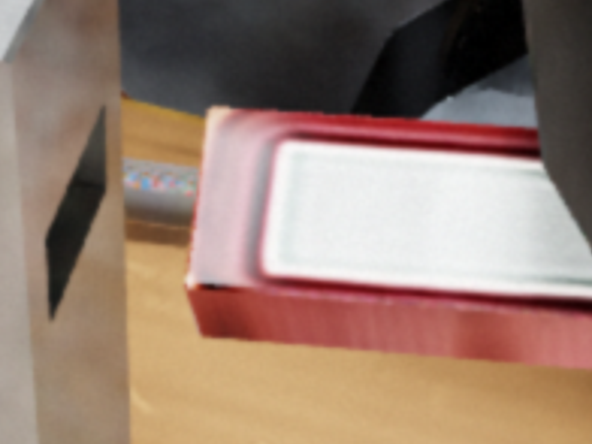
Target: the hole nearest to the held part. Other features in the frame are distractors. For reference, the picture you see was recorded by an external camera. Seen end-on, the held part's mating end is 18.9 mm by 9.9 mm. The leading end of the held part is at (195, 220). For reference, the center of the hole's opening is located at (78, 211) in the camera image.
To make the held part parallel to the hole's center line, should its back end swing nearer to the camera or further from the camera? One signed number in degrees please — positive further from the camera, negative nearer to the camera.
4
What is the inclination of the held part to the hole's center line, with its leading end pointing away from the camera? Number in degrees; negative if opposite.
4
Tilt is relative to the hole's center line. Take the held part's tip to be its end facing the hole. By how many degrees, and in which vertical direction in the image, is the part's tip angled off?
5° down
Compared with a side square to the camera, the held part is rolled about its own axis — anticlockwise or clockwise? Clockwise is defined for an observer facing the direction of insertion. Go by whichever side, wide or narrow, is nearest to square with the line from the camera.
Clockwise
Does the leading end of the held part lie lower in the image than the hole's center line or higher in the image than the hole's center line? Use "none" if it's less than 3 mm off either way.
none
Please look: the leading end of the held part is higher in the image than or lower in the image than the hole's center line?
Higher
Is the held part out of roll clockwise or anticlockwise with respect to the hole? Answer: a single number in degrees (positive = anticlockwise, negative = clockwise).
19
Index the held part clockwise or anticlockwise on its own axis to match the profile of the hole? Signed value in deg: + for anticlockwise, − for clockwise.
-19
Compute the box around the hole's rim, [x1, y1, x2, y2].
[44, 101, 107, 326]
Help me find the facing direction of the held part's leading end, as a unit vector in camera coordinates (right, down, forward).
[-0.99, -0.06, 0.14]
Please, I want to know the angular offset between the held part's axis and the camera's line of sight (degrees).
77
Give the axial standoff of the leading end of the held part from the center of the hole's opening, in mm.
10.8
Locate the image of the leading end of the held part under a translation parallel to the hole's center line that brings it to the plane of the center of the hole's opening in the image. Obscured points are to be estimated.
(79, 203)
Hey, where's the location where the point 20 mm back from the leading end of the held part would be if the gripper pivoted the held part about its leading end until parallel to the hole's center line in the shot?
(413, 252)
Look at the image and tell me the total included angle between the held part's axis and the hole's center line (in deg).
6
